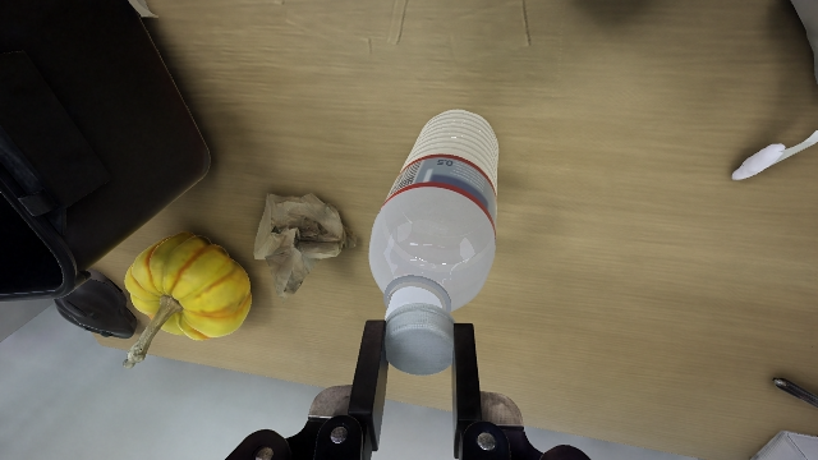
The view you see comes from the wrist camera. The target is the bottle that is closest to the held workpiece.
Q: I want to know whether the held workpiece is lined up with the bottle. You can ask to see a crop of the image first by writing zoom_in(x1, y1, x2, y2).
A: zoom_in(330, 240, 490, 400)
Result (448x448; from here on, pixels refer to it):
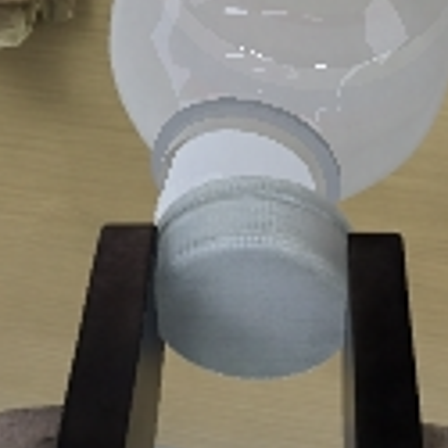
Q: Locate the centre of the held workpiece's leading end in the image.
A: [255, 250]
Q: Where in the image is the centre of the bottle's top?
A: [230, 230]
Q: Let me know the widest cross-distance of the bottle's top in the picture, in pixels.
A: 154 px
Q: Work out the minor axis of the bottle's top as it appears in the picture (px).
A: 104 px
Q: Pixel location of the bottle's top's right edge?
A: [306, 251]
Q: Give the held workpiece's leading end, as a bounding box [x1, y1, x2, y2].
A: [153, 174, 357, 317]
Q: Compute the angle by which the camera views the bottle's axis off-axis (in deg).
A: 49°
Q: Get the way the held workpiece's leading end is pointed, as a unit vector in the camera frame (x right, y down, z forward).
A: [0.07, -0.54, 0.84]
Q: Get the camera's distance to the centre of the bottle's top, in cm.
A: 15.8 cm
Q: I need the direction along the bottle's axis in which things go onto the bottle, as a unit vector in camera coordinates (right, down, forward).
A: [0.20, -0.55, 0.81]
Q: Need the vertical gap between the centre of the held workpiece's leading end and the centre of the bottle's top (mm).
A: 4.8 mm
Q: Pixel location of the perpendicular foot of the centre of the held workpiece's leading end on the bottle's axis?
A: [223, 256]
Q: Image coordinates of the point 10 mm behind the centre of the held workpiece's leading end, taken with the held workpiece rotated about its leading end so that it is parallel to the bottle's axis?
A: [241, 308]
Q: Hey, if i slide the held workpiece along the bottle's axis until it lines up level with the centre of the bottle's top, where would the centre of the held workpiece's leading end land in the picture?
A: [261, 223]
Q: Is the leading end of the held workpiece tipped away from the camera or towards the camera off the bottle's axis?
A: Away
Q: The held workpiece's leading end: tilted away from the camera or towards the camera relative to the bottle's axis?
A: Away
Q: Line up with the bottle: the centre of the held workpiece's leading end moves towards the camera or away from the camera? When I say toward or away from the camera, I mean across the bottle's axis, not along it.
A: Away
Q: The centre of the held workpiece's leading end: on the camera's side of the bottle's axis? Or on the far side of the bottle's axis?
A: Camera's side
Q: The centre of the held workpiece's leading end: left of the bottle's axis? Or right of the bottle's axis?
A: Right
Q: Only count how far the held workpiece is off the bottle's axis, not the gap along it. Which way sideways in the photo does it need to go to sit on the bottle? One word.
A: left
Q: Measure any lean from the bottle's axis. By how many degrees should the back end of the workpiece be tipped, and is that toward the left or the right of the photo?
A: 7°, toward the left.
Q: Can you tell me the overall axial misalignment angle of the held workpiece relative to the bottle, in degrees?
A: 8°
